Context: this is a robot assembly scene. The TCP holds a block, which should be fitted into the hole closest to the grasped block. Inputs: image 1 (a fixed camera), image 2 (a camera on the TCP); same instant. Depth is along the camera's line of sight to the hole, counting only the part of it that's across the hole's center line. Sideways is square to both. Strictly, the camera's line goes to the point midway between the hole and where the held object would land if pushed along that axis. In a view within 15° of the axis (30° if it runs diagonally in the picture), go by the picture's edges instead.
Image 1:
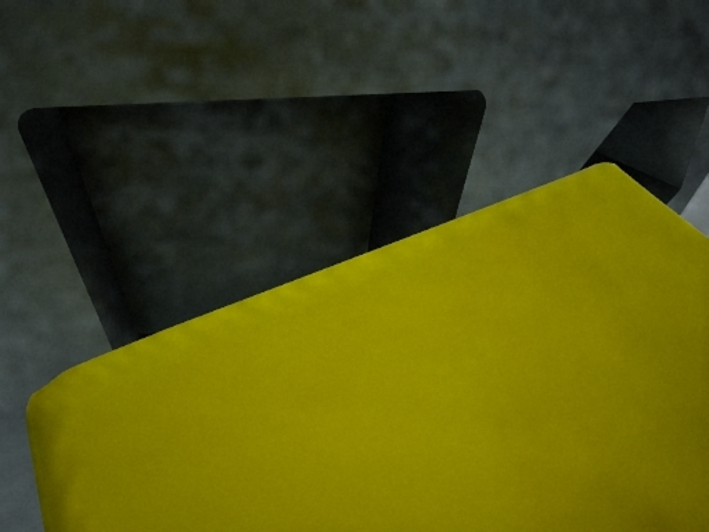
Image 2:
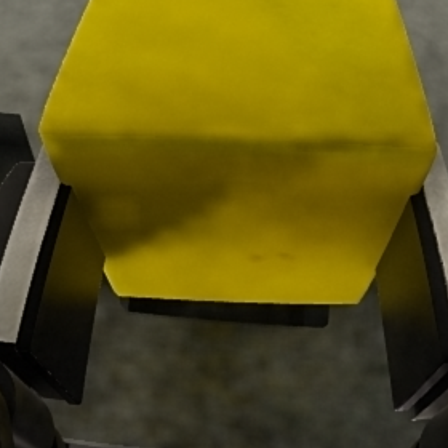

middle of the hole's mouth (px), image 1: (307, 282)
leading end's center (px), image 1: (356, 359)
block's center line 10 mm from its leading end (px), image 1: (406, 436)
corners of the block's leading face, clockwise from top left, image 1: (5, 368), (608, 150), (430, 358), (169, 515)
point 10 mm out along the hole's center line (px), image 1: (336, 329)
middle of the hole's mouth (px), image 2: (232, 218)
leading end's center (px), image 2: (239, 199)
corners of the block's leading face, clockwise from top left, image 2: (146, 115), (341, 121), (359, 306), (113, 298)
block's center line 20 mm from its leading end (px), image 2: (239, 141)
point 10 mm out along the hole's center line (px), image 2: (237, 207)
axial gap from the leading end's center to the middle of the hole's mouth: 15.1 mm
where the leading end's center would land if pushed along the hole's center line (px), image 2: (231, 217)
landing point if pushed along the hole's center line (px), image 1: (308, 283)
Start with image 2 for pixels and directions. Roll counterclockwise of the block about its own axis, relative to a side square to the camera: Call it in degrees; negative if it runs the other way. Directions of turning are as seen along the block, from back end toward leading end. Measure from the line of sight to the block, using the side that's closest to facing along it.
-2
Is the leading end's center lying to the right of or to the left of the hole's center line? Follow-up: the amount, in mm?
0.3 mm left
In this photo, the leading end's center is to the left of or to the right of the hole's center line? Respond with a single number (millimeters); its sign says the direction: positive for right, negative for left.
-0.3
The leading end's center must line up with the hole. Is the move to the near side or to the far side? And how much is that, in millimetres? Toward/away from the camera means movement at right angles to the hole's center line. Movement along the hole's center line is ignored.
0.1 mm to the near side
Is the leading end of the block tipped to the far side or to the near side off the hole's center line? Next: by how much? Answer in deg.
12 degrees to the near side
